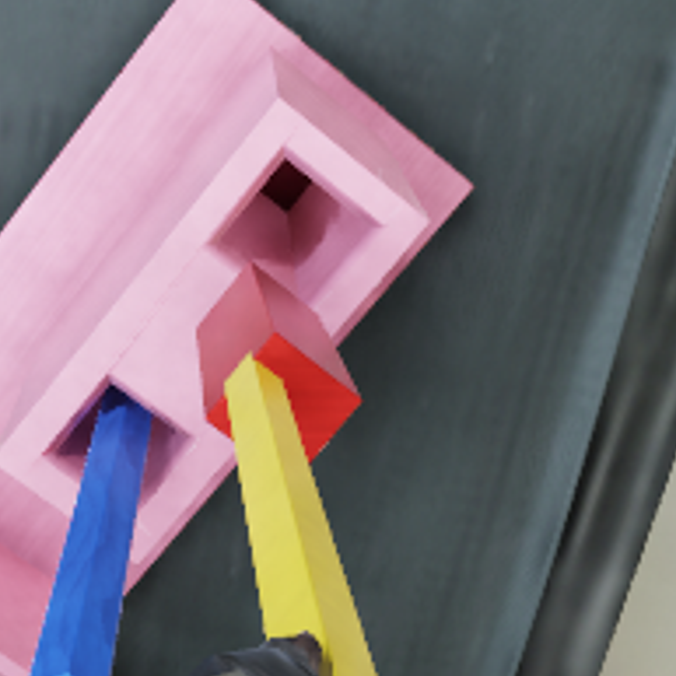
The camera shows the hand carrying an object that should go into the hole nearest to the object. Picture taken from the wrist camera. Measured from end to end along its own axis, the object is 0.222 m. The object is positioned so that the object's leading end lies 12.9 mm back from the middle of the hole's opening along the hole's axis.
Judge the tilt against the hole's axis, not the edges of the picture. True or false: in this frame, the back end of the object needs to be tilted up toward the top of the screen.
False
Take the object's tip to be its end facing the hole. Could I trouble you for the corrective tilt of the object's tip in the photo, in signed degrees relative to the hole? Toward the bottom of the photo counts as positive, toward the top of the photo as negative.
-4°
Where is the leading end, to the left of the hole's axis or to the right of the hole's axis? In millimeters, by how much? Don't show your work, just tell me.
left, 6.4 mm
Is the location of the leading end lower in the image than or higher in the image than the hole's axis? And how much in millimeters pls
lower, 11.6 mm
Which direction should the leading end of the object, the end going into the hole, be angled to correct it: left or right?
right
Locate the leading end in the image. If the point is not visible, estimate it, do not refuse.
[256, 321]
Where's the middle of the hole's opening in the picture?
[293, 237]
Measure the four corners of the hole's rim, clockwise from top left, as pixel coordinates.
[284, 147], [381, 227], [301, 322], [204, 246]
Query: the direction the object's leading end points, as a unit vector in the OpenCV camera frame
[-0.06, -0.29, 0.95]
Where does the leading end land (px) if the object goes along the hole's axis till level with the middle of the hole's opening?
[256, 302]
